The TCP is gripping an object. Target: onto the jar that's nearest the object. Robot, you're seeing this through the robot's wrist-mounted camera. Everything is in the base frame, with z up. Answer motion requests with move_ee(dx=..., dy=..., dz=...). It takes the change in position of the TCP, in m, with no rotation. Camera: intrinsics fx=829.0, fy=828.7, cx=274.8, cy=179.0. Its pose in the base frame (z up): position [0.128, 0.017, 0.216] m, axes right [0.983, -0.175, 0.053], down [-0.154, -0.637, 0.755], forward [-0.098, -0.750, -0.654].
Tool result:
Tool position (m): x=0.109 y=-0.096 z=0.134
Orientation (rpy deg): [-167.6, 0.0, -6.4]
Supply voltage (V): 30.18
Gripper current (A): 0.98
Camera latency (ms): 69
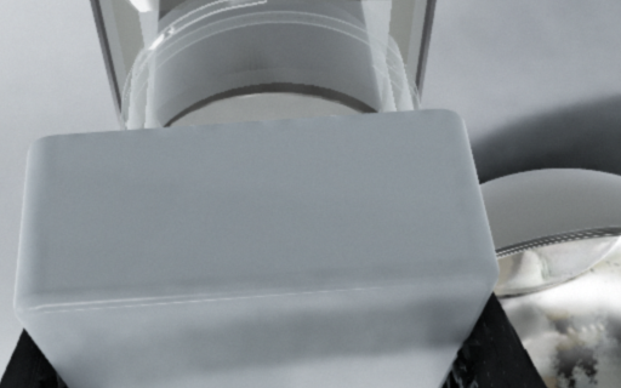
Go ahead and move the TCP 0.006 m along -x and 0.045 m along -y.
move_ee(dx=-0.006, dy=-0.045, dz=0.000)
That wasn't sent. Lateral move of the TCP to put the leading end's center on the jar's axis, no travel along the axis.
move_ee(dx=0.003, dy=-0.003, dz=0.000)
